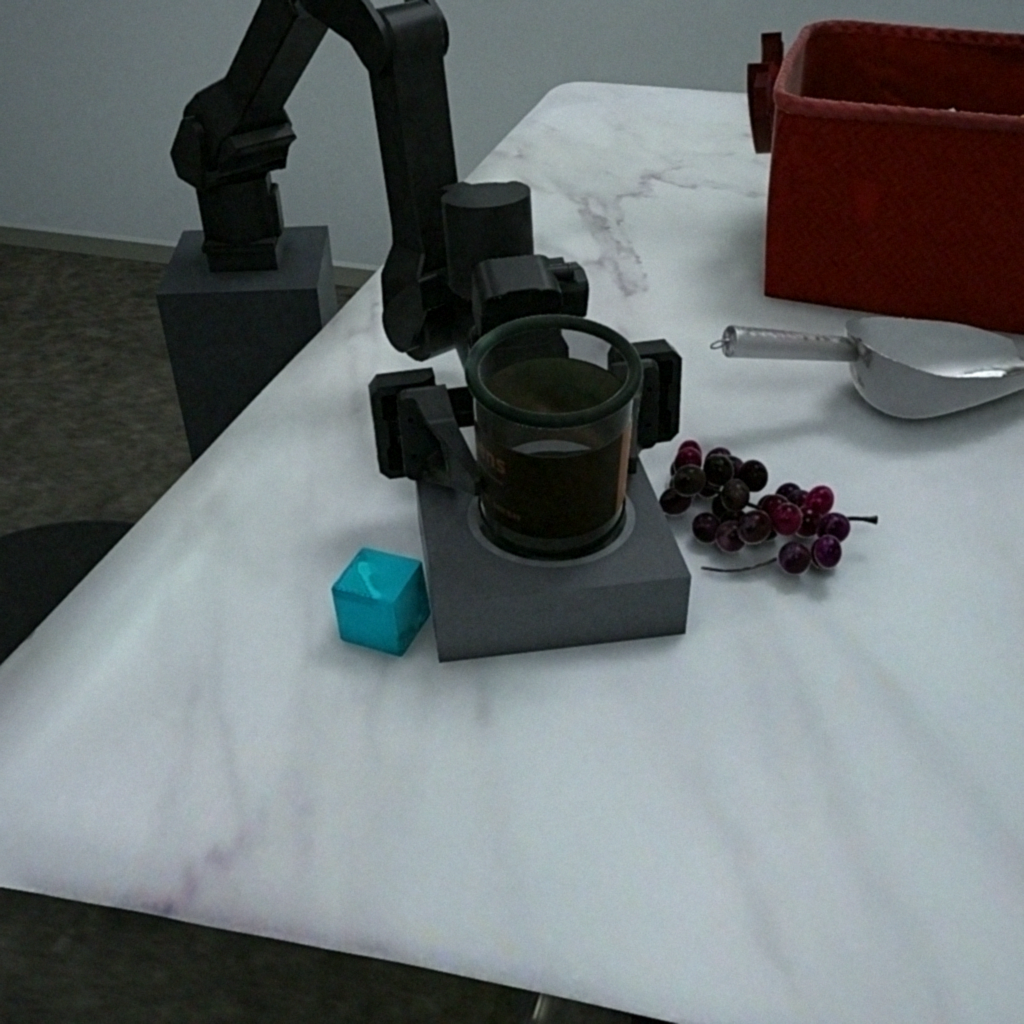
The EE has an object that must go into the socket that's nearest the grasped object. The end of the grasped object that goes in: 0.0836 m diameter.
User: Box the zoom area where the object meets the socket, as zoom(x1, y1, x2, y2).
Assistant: zoom(330, 290, 700, 660)
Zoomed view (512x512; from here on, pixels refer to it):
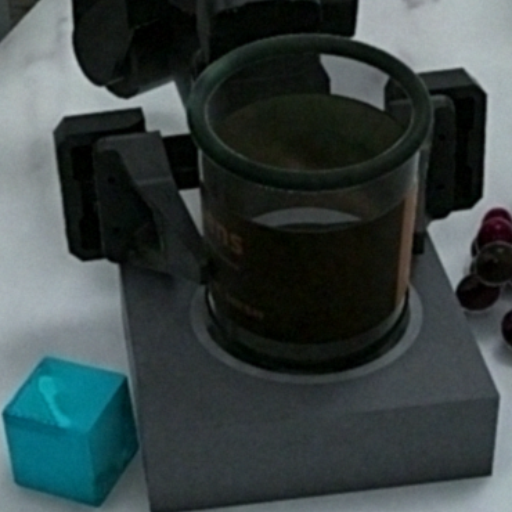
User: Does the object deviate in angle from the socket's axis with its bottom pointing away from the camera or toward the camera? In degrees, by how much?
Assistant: Away, 8 degrees
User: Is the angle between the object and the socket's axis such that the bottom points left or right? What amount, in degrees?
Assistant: 0 degrees
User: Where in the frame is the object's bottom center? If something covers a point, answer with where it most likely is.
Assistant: [306, 298]
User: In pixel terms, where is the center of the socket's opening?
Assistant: [306, 309]
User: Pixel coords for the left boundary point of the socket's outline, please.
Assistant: [202, 308]
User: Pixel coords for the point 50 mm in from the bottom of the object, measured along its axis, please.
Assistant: [307, 205]
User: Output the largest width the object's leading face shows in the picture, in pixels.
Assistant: 202 px
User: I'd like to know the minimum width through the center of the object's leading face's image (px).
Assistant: 140 px
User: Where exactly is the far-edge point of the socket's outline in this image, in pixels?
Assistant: [306, 250]
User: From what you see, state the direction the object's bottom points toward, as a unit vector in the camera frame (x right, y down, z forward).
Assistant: [0.02, 0.72, 0.70]
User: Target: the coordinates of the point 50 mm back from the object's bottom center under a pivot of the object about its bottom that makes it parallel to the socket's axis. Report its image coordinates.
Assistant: [307, 195]
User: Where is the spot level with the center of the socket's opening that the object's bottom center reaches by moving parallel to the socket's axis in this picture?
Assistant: [306, 310]
